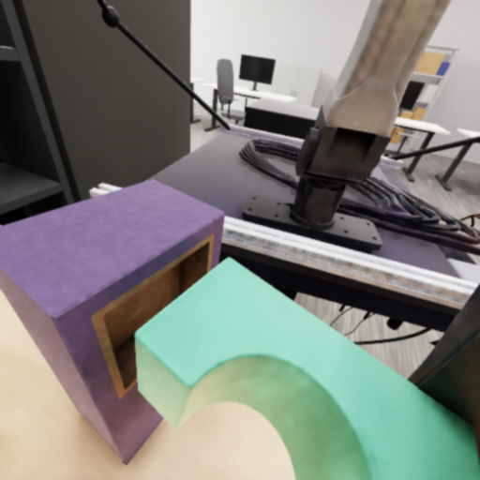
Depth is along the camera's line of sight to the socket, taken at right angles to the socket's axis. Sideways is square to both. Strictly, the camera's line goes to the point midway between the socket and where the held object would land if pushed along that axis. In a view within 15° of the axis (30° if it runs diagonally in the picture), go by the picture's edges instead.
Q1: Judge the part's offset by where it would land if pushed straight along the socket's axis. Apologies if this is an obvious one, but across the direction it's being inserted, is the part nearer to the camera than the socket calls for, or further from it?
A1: nearer
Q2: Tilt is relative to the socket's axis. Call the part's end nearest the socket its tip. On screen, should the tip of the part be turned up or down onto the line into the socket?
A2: down
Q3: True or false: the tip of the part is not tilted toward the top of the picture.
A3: False
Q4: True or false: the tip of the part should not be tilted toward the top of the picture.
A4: True
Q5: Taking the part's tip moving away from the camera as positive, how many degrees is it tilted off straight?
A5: -6°
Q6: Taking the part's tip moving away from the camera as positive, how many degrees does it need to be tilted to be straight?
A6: 6°
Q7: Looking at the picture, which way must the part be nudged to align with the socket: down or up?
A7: Down
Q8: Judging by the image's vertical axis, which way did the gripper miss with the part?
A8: Up
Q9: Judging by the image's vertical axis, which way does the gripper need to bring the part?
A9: Down
